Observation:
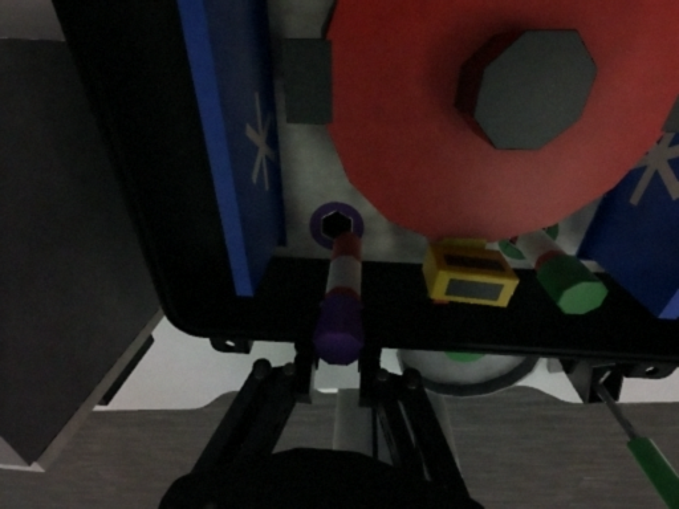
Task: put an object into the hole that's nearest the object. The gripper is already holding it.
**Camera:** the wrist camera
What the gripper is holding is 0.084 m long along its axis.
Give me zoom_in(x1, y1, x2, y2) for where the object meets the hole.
zoom_in(270, 170, 410, 310)
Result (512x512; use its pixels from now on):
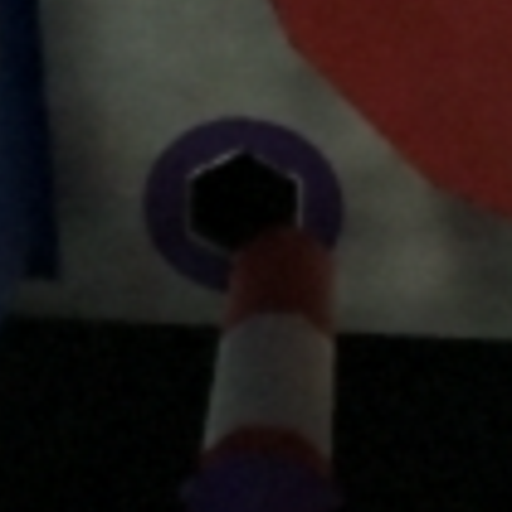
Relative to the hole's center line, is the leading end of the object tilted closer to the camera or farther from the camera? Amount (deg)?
2° closer
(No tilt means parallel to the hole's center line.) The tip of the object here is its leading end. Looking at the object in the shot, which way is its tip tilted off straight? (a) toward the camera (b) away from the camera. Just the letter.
a
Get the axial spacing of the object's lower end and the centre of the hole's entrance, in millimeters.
5.7
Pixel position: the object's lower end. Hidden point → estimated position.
[287, 243]
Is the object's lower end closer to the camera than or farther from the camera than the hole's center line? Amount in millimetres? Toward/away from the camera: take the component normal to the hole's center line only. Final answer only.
1.9 mm farther
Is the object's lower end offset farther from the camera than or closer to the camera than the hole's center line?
Farther
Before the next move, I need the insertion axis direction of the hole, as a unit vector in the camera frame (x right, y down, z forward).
[0.07, -0.53, 0.85]
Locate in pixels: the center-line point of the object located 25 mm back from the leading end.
[279, 331]
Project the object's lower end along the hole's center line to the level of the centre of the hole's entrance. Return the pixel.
[289, 227]
